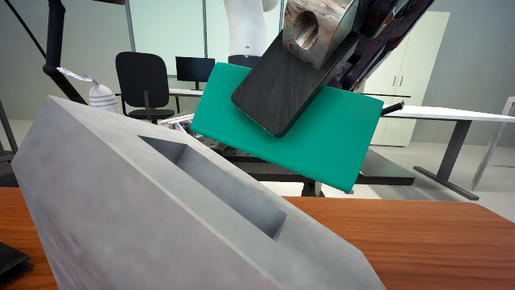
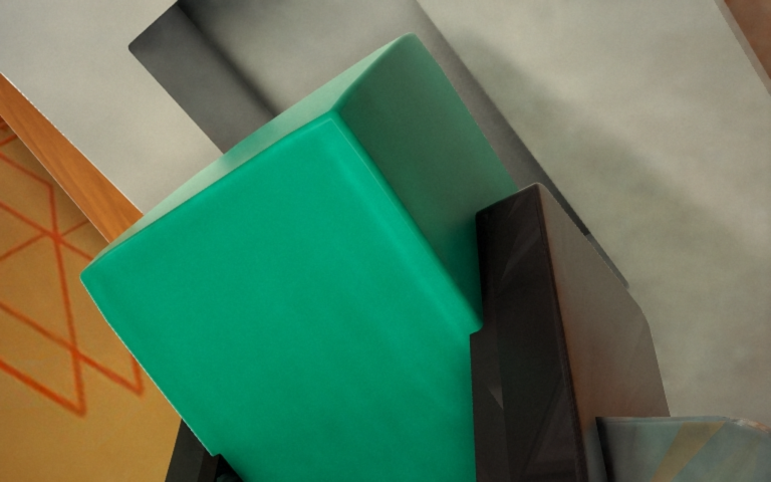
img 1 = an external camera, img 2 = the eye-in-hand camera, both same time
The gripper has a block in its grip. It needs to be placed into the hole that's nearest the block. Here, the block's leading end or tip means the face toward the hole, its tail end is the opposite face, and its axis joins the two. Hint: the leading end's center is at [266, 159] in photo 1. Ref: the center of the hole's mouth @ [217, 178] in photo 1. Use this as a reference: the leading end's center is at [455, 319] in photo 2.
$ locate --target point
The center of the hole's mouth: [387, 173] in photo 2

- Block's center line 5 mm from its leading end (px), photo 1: [271, 147]
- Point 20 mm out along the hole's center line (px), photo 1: [242, 136]
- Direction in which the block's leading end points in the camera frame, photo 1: [-0.35, 0.93, -0.01]
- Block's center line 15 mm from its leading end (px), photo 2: [429, 394]
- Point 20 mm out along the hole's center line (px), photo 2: [363, 263]
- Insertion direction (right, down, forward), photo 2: [0.13, -0.54, 0.83]
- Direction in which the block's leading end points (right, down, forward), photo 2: [0.24, -0.41, 0.88]
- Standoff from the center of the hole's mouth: 17.1 mm
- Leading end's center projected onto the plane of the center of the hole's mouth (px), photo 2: [463, 237]
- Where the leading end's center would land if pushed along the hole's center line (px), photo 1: [245, 195]
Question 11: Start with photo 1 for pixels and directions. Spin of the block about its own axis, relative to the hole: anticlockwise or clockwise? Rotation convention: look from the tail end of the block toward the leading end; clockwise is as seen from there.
Clockwise
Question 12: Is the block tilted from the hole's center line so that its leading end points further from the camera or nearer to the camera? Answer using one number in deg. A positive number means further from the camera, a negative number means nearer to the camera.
-3
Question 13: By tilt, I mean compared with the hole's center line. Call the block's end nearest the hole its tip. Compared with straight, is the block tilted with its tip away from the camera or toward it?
It's tilted with its tip toward the camera.
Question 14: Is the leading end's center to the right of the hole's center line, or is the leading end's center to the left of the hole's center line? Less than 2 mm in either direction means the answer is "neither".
Right
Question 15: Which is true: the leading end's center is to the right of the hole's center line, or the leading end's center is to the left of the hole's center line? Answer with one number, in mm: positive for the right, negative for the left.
13.2
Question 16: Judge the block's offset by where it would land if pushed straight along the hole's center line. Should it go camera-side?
No.
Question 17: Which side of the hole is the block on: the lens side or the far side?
the lens side
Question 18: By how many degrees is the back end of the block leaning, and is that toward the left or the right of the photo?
10°, toward the left.
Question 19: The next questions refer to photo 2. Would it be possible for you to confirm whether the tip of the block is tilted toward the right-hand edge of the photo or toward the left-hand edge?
It is tilted toward the right-hand edge.
